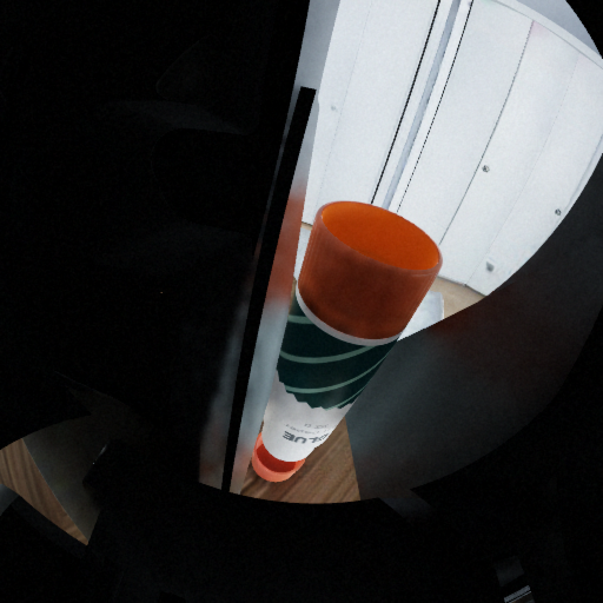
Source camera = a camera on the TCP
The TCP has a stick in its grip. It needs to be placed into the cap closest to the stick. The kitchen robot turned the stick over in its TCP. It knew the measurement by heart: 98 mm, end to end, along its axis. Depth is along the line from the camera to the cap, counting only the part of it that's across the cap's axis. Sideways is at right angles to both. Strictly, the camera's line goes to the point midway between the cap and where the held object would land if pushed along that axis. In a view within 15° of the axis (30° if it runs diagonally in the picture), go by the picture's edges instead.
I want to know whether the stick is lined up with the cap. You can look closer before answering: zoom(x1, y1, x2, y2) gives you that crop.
zoom(190, 290, 410, 510)
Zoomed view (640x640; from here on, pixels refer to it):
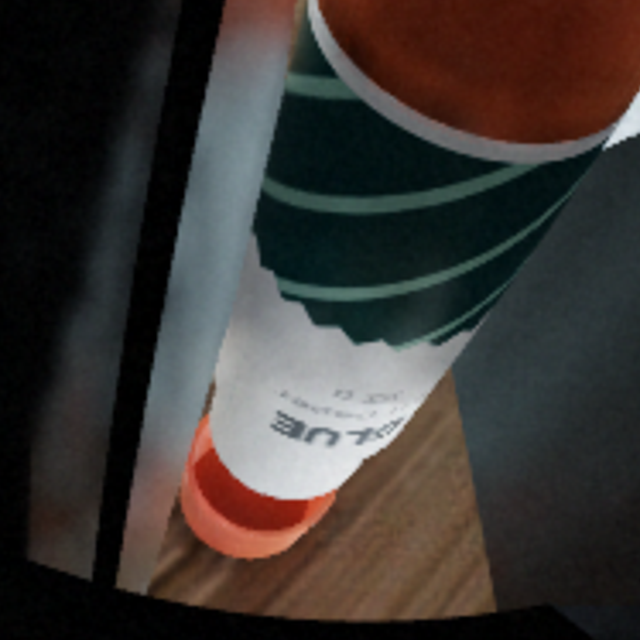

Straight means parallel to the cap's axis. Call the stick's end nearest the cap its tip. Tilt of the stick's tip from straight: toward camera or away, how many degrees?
Toward, 4°

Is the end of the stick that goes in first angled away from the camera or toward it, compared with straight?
toward

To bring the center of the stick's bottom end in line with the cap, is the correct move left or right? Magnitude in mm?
Left, 0.4 mm

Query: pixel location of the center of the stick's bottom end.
(289, 425)

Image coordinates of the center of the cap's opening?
(264, 464)

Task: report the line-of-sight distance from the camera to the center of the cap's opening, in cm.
15.4 cm

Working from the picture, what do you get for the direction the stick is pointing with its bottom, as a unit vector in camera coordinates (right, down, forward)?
[-0.21, 0.73, 0.65]

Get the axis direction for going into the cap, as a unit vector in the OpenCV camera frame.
[-0.20, 0.68, 0.70]

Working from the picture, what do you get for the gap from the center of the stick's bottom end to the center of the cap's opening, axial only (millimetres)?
23.6 mm

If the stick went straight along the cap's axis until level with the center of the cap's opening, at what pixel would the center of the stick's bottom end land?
(266, 465)

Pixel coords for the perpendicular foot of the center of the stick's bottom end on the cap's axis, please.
(286, 423)
